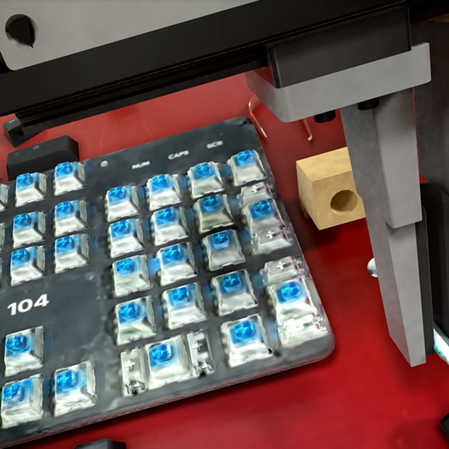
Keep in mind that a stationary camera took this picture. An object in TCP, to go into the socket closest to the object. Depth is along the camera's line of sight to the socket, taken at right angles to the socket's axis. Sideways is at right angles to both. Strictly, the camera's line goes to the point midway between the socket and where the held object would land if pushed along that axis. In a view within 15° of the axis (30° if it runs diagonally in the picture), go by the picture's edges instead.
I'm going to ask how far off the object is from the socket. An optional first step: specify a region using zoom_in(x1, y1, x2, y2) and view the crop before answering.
zoom_in(290, 140, 440, 290)
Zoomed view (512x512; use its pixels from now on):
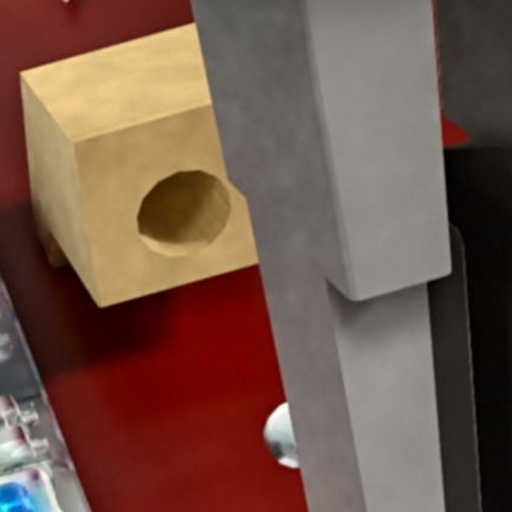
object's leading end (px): [296, 426]
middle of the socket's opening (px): [184, 213]
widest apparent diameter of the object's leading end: 73 px
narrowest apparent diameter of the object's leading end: 56 px
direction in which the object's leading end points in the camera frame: [-0.11, -0.43, 0.90]
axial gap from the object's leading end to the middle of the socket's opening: 32 mm
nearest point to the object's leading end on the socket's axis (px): [295, 351]
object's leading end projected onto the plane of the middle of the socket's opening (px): [187, 281]
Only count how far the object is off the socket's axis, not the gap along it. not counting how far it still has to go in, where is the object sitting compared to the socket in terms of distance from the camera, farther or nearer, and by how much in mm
farther, 8 mm
